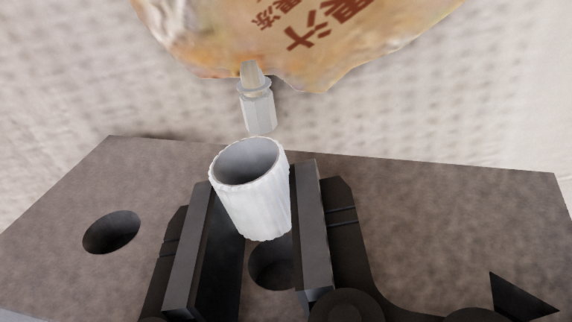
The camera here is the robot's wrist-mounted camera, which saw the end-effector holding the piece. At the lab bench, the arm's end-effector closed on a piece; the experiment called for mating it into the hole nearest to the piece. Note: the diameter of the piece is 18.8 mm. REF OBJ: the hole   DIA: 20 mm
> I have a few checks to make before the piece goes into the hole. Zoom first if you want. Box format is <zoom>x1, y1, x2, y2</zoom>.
<zoom>120, 90, 350, 320</zoom>
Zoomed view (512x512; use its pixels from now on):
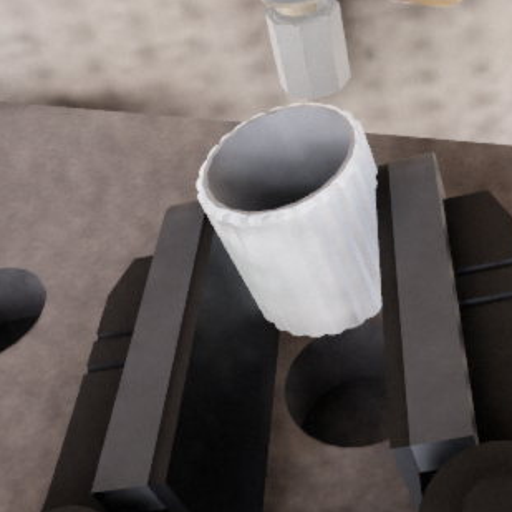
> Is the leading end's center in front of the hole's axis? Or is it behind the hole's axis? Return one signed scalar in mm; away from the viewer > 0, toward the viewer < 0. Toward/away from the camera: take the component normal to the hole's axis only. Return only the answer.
0.4
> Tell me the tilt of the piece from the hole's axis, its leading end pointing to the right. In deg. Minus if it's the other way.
8.8
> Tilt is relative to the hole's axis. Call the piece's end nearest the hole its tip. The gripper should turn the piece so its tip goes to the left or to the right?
So the tip goes to the left.
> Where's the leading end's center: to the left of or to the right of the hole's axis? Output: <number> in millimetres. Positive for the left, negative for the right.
0.2
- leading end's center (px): (334, 279)
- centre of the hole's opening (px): (357, 381)
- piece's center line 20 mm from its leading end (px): (279, 159)
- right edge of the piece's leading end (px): (407, 254)
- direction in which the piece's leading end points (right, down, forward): [0.26, 0.73, 0.64]
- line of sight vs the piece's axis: 43.8 degrees
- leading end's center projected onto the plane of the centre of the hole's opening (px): (355, 379)
